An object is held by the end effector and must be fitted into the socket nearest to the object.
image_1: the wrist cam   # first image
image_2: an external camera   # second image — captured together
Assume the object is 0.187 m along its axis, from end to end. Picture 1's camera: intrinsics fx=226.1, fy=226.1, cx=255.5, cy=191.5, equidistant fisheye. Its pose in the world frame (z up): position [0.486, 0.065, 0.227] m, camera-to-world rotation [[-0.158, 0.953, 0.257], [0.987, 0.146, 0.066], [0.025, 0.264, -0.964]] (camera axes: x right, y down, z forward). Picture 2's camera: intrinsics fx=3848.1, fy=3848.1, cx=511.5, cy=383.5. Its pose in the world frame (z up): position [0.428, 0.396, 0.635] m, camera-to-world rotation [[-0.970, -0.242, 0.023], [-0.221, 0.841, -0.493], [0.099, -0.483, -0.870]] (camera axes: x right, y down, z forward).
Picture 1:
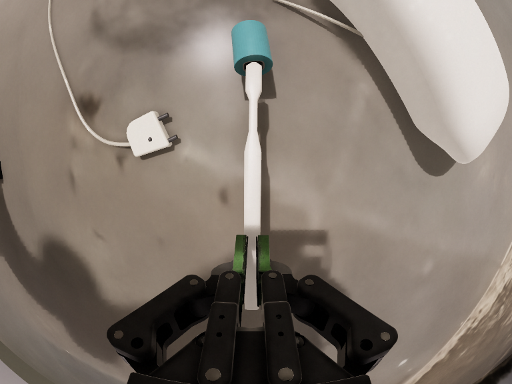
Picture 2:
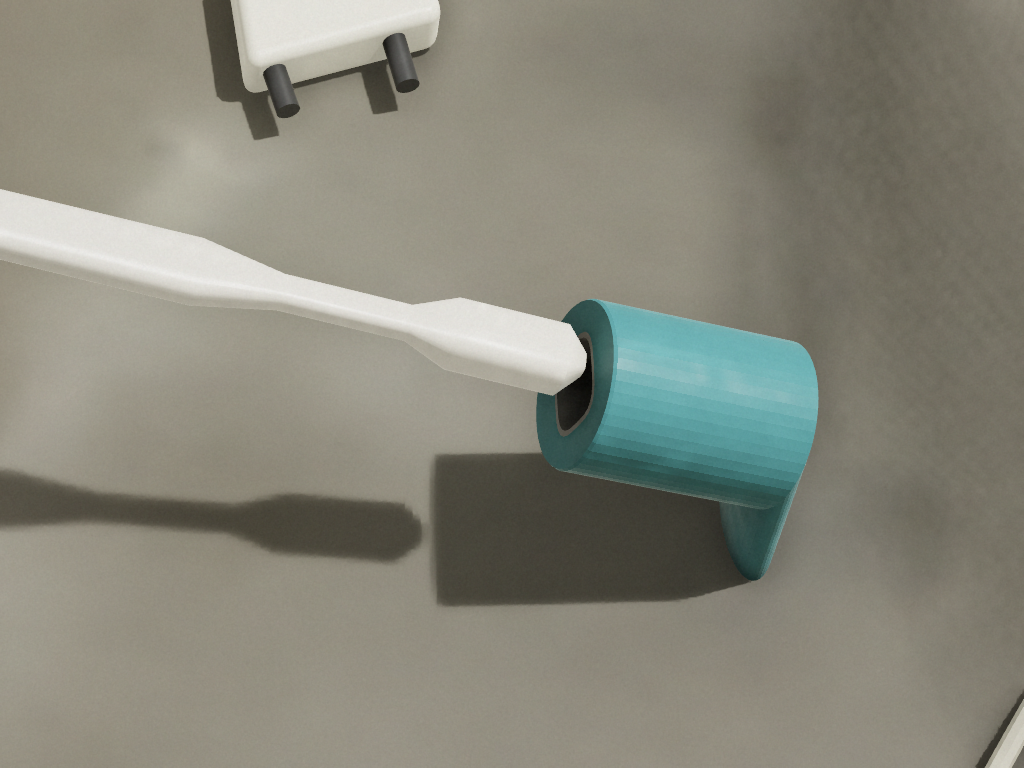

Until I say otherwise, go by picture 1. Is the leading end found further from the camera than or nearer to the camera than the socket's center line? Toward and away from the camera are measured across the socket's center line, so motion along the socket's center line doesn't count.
Nearer
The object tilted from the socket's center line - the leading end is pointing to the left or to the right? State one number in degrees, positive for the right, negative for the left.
7
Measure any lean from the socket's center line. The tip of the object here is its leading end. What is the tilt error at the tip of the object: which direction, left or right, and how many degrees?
Right, 7°
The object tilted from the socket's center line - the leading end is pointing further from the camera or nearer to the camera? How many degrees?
7 degrees nearer
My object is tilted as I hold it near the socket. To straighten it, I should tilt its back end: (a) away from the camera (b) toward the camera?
b
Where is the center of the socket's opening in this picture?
(253, 66)
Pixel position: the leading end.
(254, 63)
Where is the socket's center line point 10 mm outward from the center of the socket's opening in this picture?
(254, 76)
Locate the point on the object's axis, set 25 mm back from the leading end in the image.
(253, 91)
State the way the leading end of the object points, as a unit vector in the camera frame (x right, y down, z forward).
[0.01, -1.00, -0.04]
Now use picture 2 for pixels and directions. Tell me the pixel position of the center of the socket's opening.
(574, 384)
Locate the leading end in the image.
(582, 365)
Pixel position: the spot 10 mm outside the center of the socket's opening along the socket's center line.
(523, 373)
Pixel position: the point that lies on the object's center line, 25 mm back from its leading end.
(446, 332)
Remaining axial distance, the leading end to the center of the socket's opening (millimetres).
2.0 mm
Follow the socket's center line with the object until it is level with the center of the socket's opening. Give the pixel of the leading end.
(592, 367)
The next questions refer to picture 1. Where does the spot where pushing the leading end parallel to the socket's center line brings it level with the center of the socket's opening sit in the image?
(253, 61)
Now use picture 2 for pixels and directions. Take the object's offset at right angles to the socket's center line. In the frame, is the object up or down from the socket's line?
It's up from the line in the frame.
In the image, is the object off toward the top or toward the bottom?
Top
